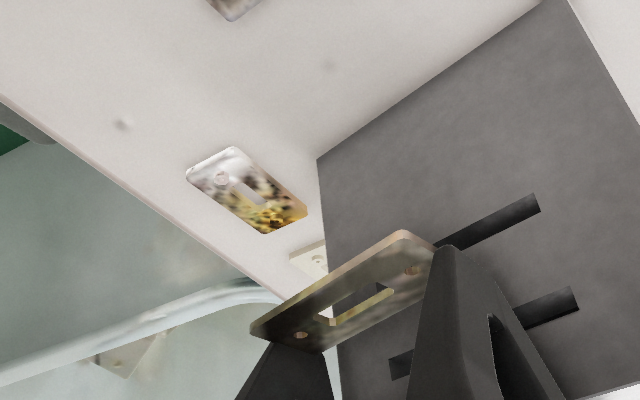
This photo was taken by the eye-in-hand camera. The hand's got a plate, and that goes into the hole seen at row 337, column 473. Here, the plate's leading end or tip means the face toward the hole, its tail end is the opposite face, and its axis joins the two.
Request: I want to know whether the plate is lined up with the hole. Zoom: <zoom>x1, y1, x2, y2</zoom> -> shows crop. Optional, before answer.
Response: <zoom>250, 10, 640, 400</zoom>
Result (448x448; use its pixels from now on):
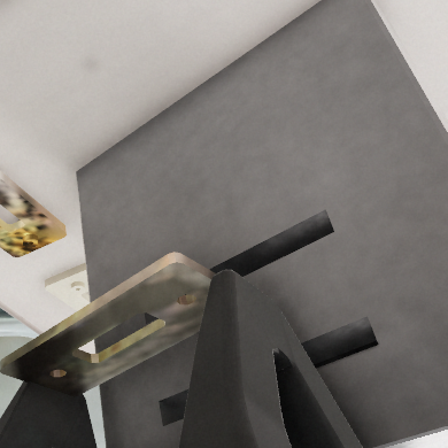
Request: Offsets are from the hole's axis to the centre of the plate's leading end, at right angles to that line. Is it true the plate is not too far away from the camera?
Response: No
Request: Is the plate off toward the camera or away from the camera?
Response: away from the camera
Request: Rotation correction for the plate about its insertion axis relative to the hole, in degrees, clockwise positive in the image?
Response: +2
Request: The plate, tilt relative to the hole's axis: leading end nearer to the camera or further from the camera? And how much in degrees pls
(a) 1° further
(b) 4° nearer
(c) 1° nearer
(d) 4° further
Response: b
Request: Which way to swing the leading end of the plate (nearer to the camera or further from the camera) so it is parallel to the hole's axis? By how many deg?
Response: Further, 4°
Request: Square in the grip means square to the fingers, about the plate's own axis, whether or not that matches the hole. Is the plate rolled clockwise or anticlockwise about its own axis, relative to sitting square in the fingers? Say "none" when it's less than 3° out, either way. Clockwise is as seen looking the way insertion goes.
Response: none
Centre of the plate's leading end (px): (154, 350)
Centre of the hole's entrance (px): (256, 376)
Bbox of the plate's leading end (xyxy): [73, 293, 253, 398]
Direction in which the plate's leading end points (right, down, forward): [0.73, 0.40, 0.56]
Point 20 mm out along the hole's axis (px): (199, 351)
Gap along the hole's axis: 21 mm
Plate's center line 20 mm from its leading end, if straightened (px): (82, 321)
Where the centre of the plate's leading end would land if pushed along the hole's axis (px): (216, 375)
